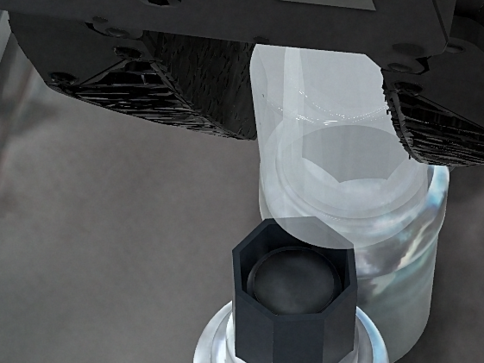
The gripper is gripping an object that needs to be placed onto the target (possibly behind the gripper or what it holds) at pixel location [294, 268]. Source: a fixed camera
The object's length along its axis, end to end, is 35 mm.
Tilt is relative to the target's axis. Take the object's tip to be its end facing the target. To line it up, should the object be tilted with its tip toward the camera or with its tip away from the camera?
Tilt it 6.3° with its tip away from the camera.

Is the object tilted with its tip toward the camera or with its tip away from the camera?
It's tilted 6.3° with its tip toward the camera.

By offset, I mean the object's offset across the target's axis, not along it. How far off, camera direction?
7.0 mm too far from the camera.

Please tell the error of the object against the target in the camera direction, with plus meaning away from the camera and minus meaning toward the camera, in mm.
+7.0 mm

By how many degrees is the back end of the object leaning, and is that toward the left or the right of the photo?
5.4°, toward the left.

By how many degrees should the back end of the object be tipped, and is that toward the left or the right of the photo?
5.4°, toward the right.

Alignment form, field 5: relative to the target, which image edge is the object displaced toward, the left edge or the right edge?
Right edge

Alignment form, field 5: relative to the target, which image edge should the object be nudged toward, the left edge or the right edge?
Left edge

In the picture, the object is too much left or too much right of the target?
Too much right
